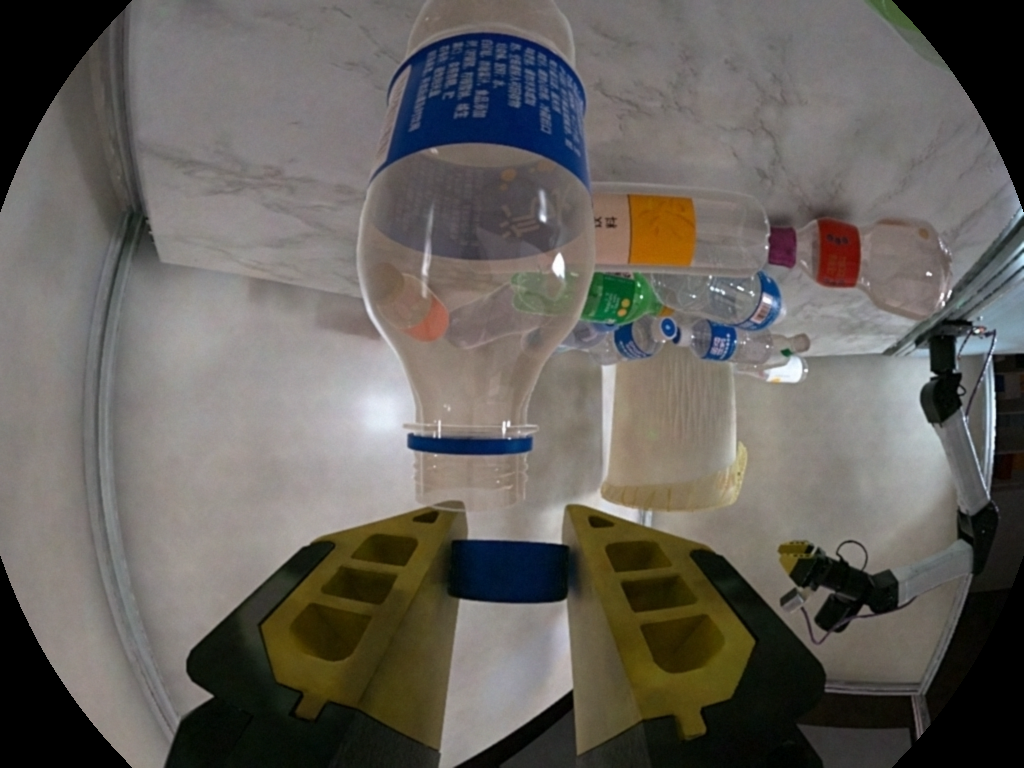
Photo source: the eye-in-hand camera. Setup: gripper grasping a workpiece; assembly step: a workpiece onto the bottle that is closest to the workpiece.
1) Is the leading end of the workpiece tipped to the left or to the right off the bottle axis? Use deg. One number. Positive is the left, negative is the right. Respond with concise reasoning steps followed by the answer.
Leading end at x=508, y=546
10 mm back along its center line: x=506, y=588
If it were straight, that would be at x=506, y=584
The difference has a component of 1.5 px to the left
At about 4.36 px/mm, that's 1.5 / 4.36 = 0.3 mm
Its back end leans asin(0.3 / 10) = 2° that way, so its leading end points to the right
So: -2
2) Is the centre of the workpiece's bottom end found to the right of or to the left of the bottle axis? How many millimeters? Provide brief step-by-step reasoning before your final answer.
Leading end at x=508, y=546, bottle at x=469, y=498
Gap along the axis ≈ 11.0 mm
Pushed straight on, it lands at x=509, y=500
Its miss has a component of 39.9 px to the right
Scale that way ≈ 4.45 px/mm
Offset = 39.9 / 4.45 = 9.0 mm
So: 9.0 mm right
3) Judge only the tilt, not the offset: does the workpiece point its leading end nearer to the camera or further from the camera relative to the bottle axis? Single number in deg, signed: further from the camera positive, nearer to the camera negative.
25
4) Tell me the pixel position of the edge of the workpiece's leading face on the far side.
x=504, y=550
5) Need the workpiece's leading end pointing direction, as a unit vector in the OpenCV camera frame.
[0.04, -0.87, 0.50]
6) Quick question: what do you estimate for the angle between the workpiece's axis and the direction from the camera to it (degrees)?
85
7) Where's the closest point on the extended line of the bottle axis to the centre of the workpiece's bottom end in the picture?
x=469, y=543
